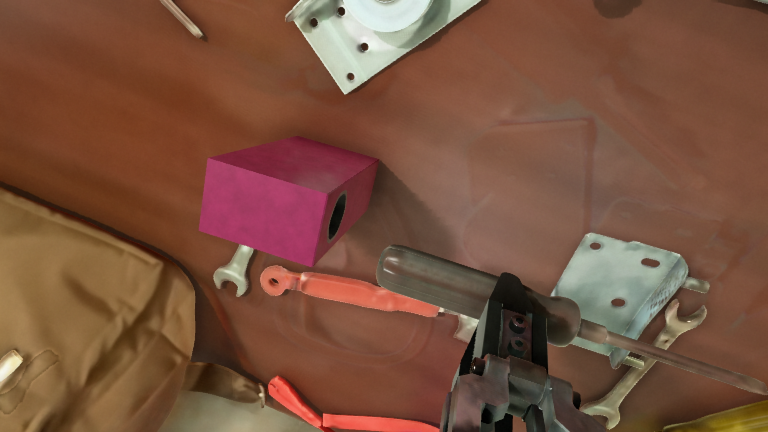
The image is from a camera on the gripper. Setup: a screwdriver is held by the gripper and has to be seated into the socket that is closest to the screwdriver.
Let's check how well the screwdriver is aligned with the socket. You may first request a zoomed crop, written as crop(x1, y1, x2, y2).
crop(230, 122, 540, 432)
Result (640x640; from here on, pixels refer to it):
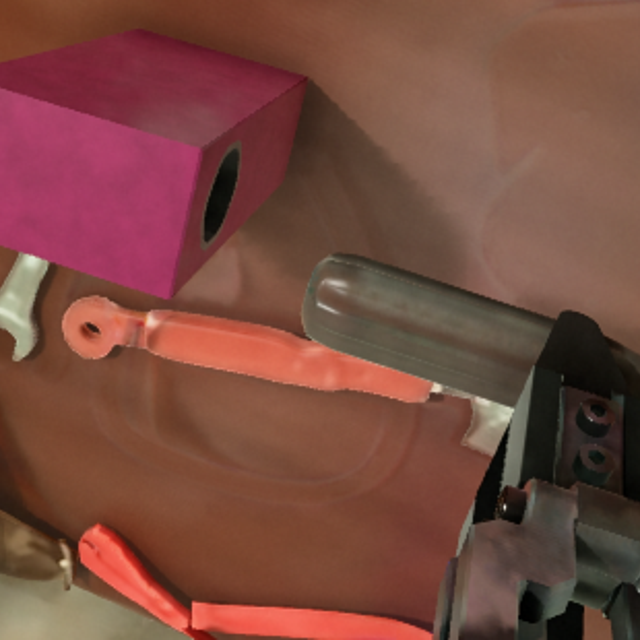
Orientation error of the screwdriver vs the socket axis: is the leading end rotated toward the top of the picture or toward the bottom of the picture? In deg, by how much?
0 degrees
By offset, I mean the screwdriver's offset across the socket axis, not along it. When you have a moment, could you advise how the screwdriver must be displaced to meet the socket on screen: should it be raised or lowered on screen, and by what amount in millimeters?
Raised, 13.9 mm
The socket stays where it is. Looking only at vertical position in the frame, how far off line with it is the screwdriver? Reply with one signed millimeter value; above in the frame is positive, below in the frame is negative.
-13.9 mm
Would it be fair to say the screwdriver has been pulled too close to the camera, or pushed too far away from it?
pulled
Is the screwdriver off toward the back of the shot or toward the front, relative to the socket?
Toward the front
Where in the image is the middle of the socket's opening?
(221, 195)
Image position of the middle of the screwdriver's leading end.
(308, 289)
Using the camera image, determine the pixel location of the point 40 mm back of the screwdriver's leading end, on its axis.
(493, 350)
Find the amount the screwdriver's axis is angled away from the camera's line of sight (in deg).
83 degrees
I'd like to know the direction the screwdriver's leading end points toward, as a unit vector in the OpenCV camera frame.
[-0.95, -0.29, 0.14]
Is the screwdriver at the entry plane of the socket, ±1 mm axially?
no
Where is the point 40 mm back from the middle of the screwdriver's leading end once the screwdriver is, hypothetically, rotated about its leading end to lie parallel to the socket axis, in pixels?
(493, 348)
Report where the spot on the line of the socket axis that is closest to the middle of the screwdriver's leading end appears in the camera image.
(330, 228)
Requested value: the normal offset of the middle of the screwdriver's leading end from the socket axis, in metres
0.0150 m
